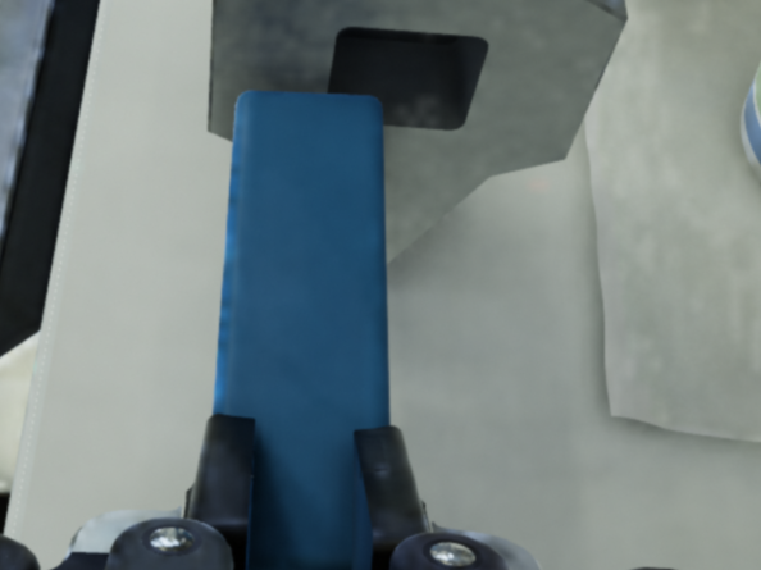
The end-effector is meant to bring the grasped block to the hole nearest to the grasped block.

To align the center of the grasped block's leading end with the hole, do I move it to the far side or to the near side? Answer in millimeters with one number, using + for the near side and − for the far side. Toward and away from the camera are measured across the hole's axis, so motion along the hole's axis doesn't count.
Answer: 3.6
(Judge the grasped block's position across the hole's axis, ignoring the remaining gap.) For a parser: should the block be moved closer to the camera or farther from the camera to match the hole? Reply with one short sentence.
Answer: It should be moved closer to the camera.
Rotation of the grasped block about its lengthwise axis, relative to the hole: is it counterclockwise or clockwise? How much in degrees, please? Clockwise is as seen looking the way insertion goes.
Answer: 3° counterclockwise
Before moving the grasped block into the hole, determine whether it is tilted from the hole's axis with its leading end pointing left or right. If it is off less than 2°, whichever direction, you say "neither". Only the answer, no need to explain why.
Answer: neither
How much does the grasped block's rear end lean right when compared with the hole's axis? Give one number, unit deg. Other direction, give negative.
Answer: 0
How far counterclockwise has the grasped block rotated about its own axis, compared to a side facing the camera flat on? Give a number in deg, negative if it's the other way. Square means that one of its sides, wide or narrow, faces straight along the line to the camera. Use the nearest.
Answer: -1
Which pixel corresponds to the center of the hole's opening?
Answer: (403, 81)
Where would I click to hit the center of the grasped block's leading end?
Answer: (307, 131)
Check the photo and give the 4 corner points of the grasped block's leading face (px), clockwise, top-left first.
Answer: (237, 84), (382, 90), (370, 174), (238, 168)
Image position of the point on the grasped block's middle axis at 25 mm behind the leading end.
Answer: (303, 257)
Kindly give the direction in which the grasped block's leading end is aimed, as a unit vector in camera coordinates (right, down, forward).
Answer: [0.04, -0.78, 0.62]
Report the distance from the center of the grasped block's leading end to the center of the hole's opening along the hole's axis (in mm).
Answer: 8.2
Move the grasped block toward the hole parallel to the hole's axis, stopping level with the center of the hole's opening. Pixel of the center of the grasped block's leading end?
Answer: (308, 94)
